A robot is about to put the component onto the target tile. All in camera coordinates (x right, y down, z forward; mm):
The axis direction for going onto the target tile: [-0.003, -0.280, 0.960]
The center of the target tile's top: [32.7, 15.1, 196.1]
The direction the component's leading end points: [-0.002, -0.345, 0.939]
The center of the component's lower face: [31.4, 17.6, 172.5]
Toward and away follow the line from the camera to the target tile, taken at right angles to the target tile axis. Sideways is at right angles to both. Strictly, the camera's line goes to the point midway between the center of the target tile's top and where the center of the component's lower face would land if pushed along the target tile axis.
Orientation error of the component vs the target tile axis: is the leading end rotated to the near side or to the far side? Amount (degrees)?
4 deg to the near side
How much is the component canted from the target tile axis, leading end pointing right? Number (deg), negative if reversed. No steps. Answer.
+2
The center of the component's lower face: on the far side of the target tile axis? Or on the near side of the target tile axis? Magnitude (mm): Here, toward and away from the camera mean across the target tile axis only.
4.4 mm to the near side
